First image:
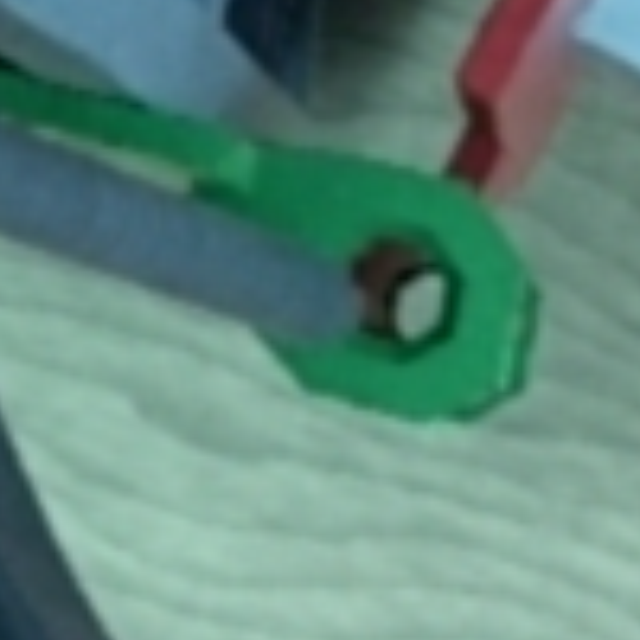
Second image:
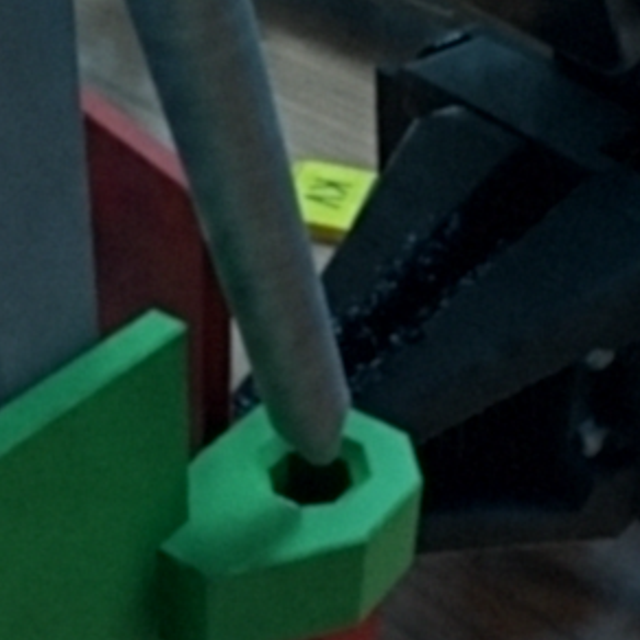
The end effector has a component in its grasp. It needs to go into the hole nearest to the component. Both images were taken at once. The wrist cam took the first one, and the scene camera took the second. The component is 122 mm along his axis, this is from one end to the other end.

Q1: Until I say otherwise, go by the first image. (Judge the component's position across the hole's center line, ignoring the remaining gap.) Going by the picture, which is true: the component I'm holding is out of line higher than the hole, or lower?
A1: lower

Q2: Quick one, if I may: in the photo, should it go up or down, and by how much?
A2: Up, 2 mm

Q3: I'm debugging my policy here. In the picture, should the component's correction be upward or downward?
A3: Upward

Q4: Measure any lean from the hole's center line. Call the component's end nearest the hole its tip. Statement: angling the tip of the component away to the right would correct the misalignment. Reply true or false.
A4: false

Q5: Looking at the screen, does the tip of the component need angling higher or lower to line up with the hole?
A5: Higher

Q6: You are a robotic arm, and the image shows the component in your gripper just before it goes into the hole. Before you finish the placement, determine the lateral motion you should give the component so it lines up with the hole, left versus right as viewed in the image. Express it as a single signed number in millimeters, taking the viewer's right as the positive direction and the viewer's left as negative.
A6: +3 mm

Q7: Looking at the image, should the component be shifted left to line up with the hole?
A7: No
